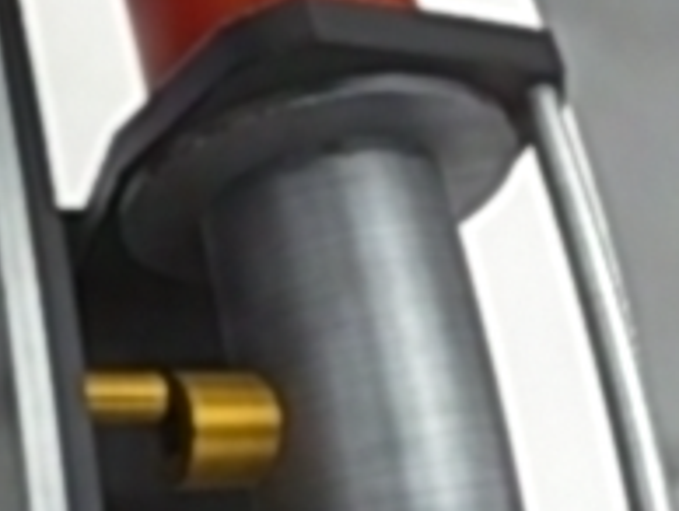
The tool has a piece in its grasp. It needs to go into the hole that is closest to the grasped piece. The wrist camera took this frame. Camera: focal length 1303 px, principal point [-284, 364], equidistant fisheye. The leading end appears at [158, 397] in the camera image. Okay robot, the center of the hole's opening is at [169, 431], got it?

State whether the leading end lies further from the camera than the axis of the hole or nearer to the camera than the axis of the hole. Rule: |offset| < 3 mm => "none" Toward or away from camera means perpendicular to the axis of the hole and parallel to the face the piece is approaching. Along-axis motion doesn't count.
Nearer
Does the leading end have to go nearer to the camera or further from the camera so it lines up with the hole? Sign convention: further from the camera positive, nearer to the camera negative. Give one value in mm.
4.5
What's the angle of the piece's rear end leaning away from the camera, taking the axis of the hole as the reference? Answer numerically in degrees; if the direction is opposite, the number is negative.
0
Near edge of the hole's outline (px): [181, 431]
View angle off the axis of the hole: 64°
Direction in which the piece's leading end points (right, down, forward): [0.99, 0.01, 0.10]
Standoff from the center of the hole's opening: 4.2 mm
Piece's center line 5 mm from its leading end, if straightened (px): [132, 397]
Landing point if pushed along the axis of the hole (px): [180, 397]
